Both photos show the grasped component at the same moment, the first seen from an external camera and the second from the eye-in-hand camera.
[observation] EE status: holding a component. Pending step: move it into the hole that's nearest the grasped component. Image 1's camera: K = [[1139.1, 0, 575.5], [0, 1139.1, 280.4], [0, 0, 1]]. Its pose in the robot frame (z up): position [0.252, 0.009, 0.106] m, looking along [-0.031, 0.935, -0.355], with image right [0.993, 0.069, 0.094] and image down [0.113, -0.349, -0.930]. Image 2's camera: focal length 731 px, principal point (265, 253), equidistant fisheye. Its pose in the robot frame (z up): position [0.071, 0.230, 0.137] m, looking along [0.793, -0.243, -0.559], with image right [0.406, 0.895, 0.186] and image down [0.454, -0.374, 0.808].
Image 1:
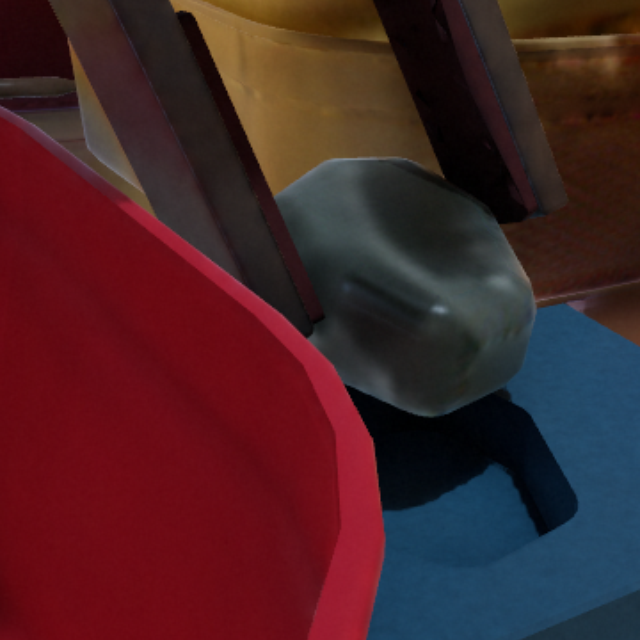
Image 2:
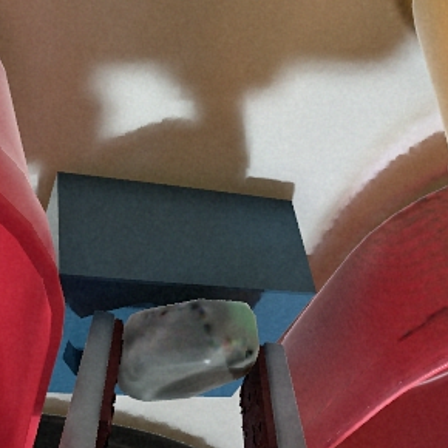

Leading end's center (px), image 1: (393, 326)
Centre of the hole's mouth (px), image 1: (429, 452)
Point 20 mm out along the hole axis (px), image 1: (437, 303)
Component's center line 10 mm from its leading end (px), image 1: (405, 266)
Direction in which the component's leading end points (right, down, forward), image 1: [-0.24, 0.85, 0.47]
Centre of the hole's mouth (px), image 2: (125, 345)
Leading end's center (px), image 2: (179, 322)
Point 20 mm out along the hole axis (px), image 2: (132, 408)
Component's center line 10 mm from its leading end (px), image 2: (183, 359)
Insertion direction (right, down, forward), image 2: [-0.19, -0.81, 0.56]
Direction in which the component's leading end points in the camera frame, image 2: [-0.13, -0.91, 0.39]
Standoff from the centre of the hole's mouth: 6 mm
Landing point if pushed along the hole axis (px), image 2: (177, 303)
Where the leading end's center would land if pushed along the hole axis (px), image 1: (391, 365)

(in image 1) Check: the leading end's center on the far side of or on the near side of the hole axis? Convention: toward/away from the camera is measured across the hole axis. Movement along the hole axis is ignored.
Far side

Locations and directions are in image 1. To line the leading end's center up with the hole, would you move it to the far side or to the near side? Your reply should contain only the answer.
Near side

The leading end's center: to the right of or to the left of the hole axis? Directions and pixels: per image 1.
Left

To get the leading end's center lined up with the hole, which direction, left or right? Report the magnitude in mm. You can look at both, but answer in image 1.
6 mm right

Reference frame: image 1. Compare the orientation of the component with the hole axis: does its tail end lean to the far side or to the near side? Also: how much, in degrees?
9° to the near side

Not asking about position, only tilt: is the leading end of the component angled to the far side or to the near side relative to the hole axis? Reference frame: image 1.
Far side

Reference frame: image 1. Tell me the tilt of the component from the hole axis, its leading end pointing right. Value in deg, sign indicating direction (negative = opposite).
-8

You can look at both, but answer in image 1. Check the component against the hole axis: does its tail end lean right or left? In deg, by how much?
8° right
